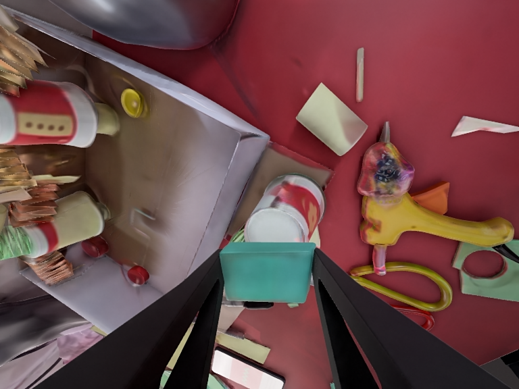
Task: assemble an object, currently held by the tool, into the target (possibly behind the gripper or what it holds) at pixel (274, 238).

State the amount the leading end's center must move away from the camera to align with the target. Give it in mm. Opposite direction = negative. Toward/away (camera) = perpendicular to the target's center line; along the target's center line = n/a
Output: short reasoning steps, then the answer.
Leading end at [271, 268], target at [274, 238]
Gap along the axis ≈ 47.5 mm
Pushed straight in, it lands at [284, 227]
Its miss has a component of 14.1 px toward the camera
Scale that way ≈ 1.05 px/mm
Offset = 14.1 / 1.05 = 13.4 mm
Answer: 13.4

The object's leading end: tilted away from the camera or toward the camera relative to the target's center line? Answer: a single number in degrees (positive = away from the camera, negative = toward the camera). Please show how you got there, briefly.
Leading end at [271, 268]
10 mm back along its center line: [271, 283]
If it were straight, that would be at [266, 281]
The difference has a component of 1.1 px away from the camera
At about 1.41 px/mm, that's 1.1 / 1.41 = 0.8 mm
Its rear end leans asin(0.8 / 10) = 5° that way, so its leading end points toward the camera
Answer: -5

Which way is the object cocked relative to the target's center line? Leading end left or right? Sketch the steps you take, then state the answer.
Leading end at [271, 268]
10 mm back along its center line: [271, 283]
If it were straight, that would be at [266, 281]
The difference has a component of 5.3 px right
At about 1.95 px/mm, that's 5.3 / 1.95 = 2.7 mm
Its rear end leans asin(2.7 / 10) = 16° that way, so its leading end points left
Answer: Left

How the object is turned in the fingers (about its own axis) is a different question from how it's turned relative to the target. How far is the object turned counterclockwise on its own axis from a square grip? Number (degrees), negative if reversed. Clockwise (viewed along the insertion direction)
-1

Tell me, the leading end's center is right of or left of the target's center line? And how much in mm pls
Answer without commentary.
Right, 5.0 mm

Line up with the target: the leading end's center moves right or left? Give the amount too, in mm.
Left, 5.0 mm

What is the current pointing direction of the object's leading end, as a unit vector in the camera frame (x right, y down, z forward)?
[0.04, -0.49, 0.87]
